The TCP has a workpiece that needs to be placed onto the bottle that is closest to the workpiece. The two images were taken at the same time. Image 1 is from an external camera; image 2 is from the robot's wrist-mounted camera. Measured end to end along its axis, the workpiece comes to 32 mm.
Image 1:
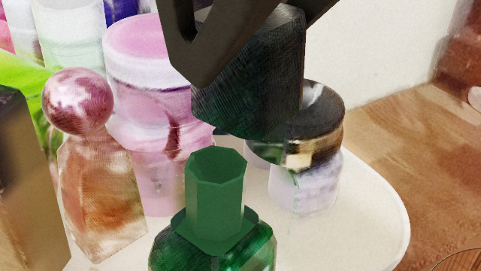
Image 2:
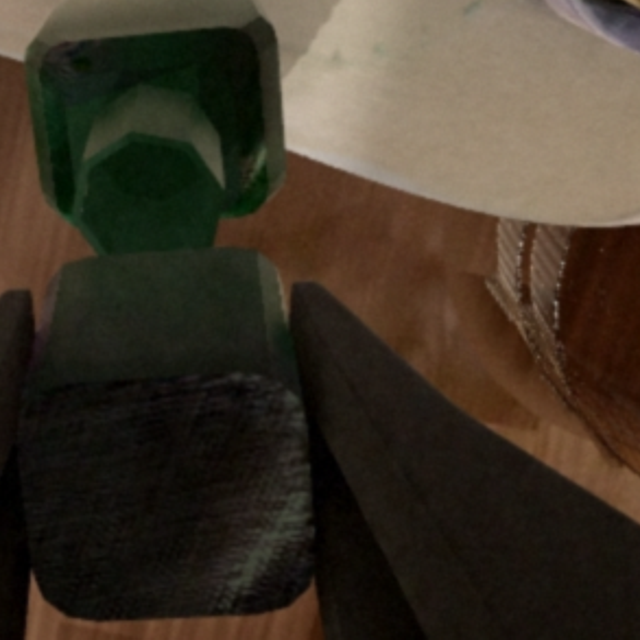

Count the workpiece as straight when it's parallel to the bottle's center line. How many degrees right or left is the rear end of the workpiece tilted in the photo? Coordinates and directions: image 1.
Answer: 3° left.
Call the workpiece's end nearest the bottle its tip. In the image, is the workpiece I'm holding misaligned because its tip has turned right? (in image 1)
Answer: Yes
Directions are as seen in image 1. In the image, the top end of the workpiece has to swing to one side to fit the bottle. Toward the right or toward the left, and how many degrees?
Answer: Toward the right, 3°
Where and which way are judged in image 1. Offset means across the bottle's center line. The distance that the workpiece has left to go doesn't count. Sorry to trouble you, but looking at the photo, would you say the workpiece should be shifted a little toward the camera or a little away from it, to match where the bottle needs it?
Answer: away
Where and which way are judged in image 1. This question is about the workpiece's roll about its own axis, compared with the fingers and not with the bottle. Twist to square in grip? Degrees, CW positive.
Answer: +3°
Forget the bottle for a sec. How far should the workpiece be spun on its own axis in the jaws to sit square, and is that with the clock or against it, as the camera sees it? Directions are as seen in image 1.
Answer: 3 degrees with the clock
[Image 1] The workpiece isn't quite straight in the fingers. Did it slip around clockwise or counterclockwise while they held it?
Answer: It slipped around counterclockwise, 3 degrees.
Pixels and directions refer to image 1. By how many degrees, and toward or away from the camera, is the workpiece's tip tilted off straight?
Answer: 3 degrees, toward the camera.
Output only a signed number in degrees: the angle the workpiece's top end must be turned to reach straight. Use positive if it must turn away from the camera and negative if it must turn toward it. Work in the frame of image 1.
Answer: -3
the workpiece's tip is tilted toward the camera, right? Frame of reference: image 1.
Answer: yes
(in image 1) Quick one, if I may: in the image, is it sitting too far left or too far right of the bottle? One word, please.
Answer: right
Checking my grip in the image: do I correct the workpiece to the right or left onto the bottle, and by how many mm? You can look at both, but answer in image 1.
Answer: Left, 10 mm
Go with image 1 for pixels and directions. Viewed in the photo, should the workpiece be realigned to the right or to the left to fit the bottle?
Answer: Left
